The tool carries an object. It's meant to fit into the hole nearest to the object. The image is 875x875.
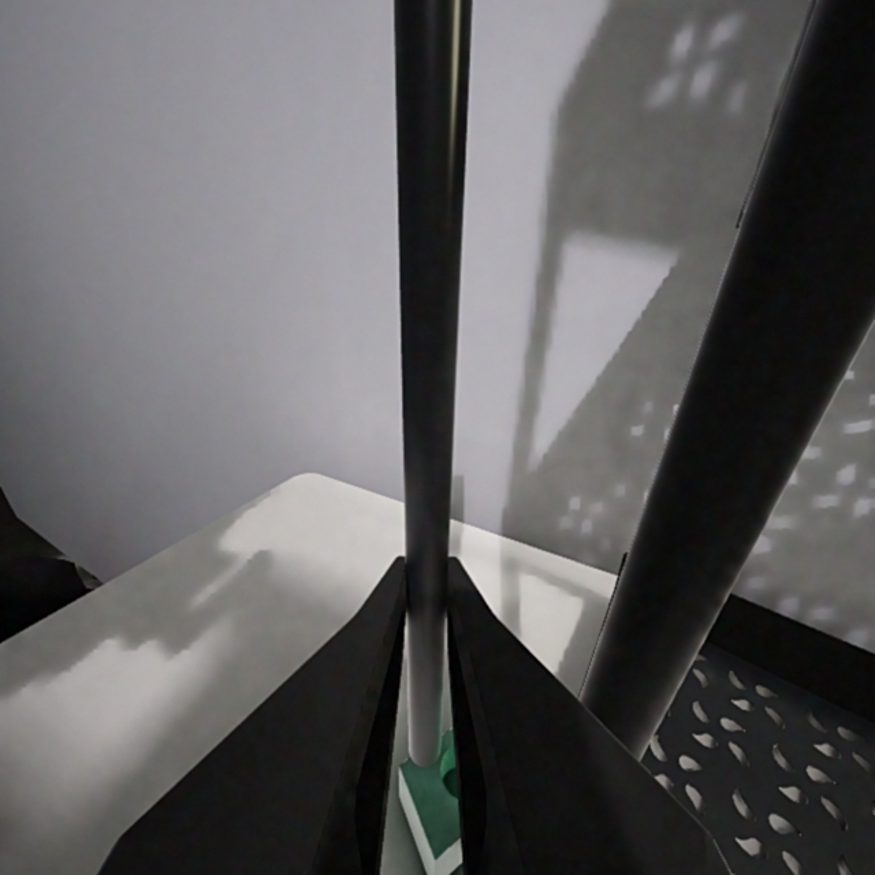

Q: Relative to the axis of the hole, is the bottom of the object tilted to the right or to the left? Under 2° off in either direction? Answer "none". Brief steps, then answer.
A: Bottom at (424, 747)
50 mm back along its center line: (425, 664)
If it were straight, that would be at (427, 668)
The difference has a component of 1.9 px to the left
At about 2.95 px/mm, that's 1.9 / 2.95 = 0.6 mm
Its top leans asin(0.6 / 50) = 1° that way, so its bottom points to the right
Final answer: none

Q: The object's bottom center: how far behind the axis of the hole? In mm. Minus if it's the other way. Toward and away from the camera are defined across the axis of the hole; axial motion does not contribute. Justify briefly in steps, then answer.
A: Bottom at (424, 747), hole at (462, 770)
Gap along the axis ≈ 19.9 mm
Pushed straight in, it lands at (424, 772)
Its miss has a component of 8.5 px toward the viewer
Scale that way ≈ 3.07 px/mm
Offset = 8.5 / 3.07 = 2.8 mm
Final answer: -2.8

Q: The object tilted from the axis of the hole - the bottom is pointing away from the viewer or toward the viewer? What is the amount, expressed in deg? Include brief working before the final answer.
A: If it were straight, the object would be seen about 23° from end-on
It's seen about 25° from end-on
Its top leans 25 - 23 = 2° away from the viewer, so its bottom points toward the viewer
Final answer: toward, 2°

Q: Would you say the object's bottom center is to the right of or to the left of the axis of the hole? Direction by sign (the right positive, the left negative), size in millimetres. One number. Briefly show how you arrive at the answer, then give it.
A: Bottom at (424, 747), hole at (462, 770)
Gap along the axis ≈ 19.9 mm
Pushed straight in, it lands at (424, 772)
Its miss has a component of 38.0 px to the left
Scale that way ≈ 2.38 px/mm
Offset = 38.0 / 2.38 = 16.0 mm
Final answer: -16.0
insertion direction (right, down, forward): [-0.03, 0.91, 0.41]
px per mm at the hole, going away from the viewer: 3.0
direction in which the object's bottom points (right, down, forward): [-0.02, 0.92, 0.39]
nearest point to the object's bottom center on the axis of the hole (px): (465, 745)
